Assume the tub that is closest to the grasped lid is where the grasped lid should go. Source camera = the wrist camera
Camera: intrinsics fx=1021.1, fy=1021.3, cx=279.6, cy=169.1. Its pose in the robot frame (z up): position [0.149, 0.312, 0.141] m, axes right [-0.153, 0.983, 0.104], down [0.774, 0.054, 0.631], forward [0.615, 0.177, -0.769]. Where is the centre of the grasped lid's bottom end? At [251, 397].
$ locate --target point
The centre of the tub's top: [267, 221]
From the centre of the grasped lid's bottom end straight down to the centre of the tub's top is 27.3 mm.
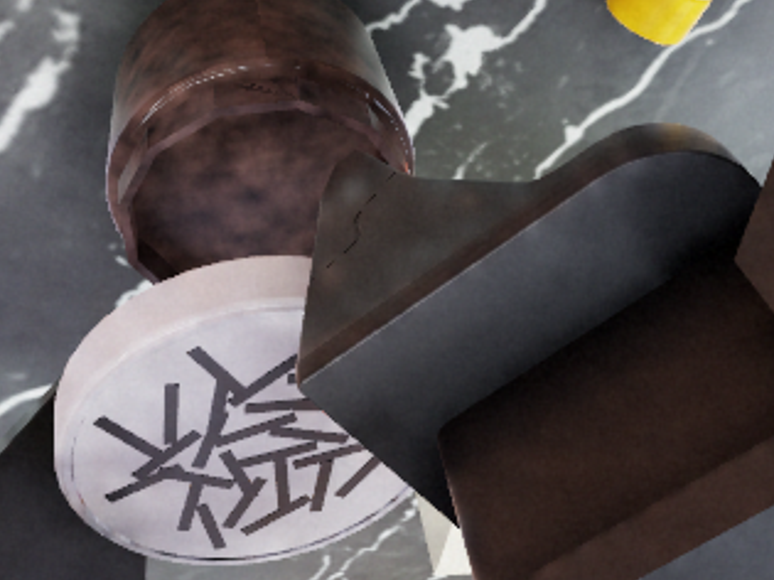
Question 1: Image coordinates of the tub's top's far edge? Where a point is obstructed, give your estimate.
[277, 320]
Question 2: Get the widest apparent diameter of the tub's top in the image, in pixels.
292
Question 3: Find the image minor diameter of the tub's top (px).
215
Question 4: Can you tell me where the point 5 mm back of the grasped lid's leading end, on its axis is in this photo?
[257, 429]
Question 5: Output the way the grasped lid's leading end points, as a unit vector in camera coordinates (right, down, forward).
[-0.16, -0.60, 0.78]
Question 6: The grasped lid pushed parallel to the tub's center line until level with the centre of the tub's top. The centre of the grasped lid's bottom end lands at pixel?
[236, 246]
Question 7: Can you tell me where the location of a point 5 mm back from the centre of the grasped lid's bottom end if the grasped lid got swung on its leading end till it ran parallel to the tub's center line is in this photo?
[254, 430]
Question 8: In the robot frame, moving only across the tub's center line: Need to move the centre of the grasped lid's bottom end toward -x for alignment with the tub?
Yes
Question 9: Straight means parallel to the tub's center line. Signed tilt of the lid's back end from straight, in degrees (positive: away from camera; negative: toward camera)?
-2°
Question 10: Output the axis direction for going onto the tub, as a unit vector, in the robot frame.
[0.00, 0.00, -1.00]
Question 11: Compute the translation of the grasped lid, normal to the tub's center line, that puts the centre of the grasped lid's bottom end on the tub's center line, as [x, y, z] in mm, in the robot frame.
[-5.1, 3.8, 0.0]
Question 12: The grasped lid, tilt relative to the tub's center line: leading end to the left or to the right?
Left
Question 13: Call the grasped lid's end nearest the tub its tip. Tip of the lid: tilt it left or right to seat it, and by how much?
Right by 4°
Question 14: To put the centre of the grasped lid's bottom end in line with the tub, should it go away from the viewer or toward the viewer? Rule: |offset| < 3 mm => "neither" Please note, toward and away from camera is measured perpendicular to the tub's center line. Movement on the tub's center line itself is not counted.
Toward
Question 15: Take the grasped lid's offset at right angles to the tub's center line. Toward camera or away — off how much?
4.1 mm away from the camera.
